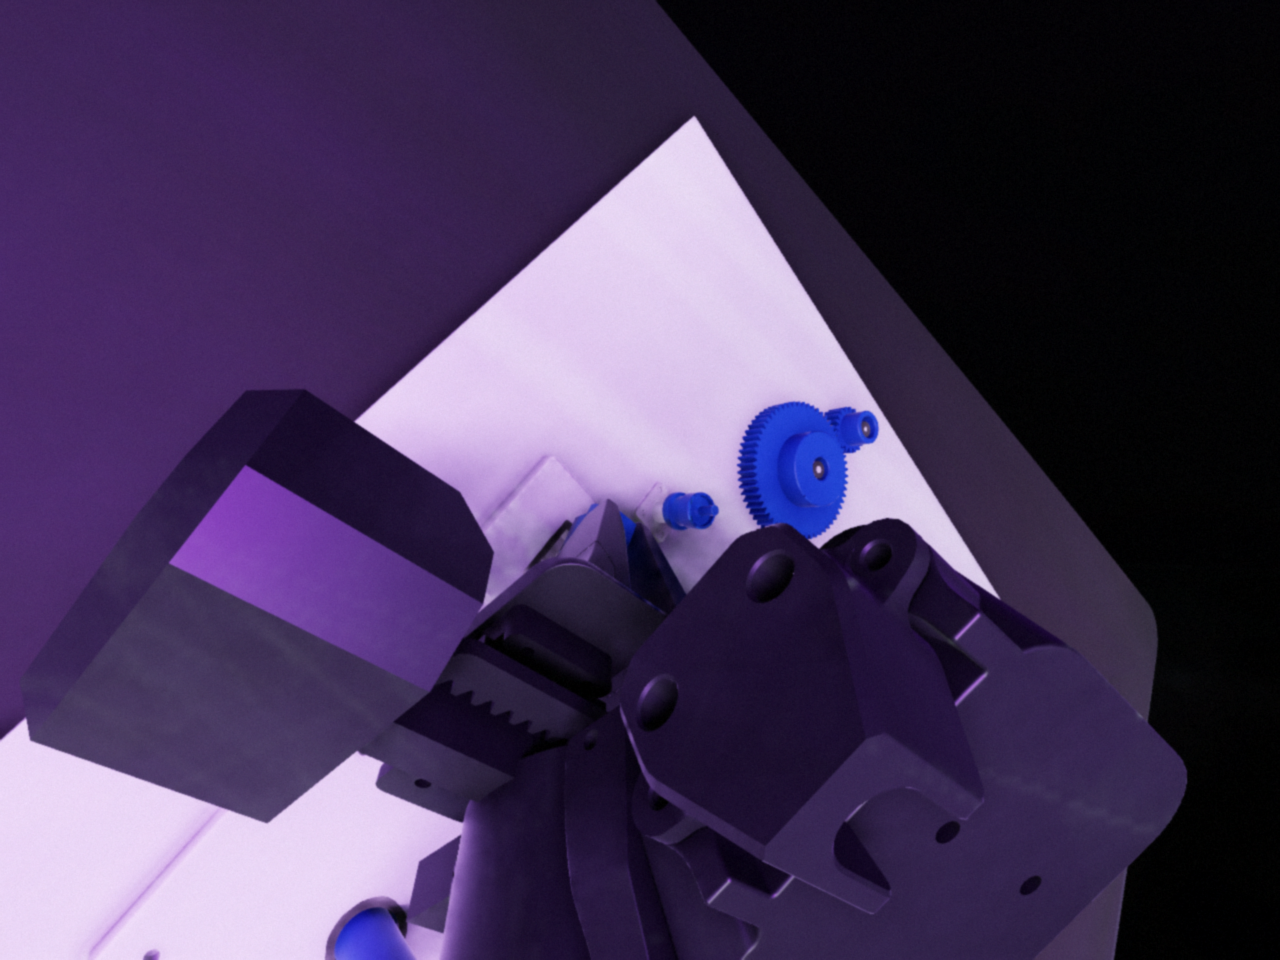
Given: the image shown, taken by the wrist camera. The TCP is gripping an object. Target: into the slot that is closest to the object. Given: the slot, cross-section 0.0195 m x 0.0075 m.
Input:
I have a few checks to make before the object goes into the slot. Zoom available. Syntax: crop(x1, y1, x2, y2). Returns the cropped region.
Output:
crop(460, 470, 620, 630)
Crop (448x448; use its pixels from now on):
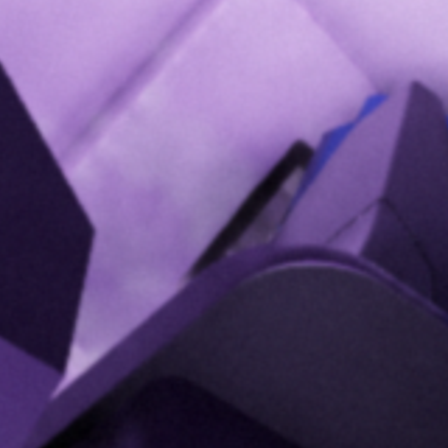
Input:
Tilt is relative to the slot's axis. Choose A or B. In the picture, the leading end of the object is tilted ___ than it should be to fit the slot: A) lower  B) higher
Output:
A
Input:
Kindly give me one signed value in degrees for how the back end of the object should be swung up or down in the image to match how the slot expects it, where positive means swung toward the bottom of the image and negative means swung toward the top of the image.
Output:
+11°
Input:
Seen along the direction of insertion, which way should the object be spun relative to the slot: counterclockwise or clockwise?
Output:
It should be spun clockwise.
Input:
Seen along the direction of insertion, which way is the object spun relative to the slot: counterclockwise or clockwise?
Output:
It's spun counterclockwise.
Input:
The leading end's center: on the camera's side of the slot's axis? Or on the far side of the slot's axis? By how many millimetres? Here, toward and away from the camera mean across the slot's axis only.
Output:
2.6 mm to the camera's side
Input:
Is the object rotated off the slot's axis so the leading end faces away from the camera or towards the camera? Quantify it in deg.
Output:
4° towards
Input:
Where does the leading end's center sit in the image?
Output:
[314, 211]
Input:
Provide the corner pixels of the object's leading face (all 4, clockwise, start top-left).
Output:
[324, 131], [365, 162], [305, 294], [261, 263]
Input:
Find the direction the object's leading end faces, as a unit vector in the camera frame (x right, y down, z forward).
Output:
[-0.63, 0.24, 0.74]
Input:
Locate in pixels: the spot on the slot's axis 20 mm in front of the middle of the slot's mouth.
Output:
[355, 248]
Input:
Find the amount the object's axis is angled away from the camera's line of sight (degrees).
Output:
35
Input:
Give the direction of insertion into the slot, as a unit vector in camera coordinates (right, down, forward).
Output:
[-0.57, 0.06, 0.82]
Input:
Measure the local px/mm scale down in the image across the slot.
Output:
8.3
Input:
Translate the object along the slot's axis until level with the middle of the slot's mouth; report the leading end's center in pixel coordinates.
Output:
[255, 209]
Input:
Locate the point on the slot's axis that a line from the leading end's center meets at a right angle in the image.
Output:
[332, 246]
